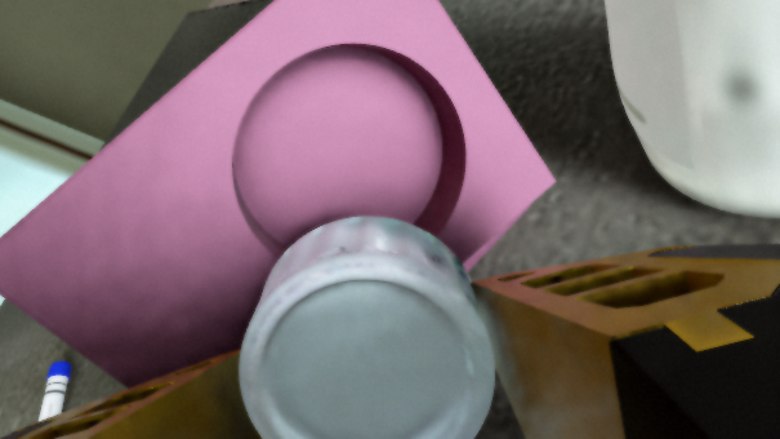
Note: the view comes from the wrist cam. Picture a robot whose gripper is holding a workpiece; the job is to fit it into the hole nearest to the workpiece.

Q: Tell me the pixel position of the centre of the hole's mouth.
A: [355, 169]
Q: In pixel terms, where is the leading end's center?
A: [369, 322]
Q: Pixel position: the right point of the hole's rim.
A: [465, 163]
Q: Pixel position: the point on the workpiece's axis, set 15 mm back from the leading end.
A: [367, 357]
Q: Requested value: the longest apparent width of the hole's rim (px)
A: 240
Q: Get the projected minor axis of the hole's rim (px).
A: 229
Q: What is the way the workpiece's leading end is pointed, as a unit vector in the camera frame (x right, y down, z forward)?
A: [0.02, -0.19, 0.98]
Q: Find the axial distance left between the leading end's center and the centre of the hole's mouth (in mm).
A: 9
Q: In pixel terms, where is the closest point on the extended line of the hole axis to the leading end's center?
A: [365, 177]
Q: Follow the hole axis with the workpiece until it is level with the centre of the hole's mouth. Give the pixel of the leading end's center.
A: [359, 303]
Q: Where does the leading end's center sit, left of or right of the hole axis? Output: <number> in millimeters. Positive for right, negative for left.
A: +1
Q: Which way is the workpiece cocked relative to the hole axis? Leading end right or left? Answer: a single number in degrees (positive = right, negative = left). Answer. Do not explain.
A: +15
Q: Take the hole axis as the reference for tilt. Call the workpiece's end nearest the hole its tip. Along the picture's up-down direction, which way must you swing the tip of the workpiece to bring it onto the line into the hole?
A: Upward
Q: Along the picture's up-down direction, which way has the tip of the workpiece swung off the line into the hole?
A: Downward
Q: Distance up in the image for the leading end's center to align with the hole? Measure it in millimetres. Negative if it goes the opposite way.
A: +31
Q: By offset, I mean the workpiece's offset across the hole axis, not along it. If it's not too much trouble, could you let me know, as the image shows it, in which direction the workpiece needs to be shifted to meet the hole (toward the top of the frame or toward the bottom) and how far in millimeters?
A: Toward the top of the frame, 31 mm
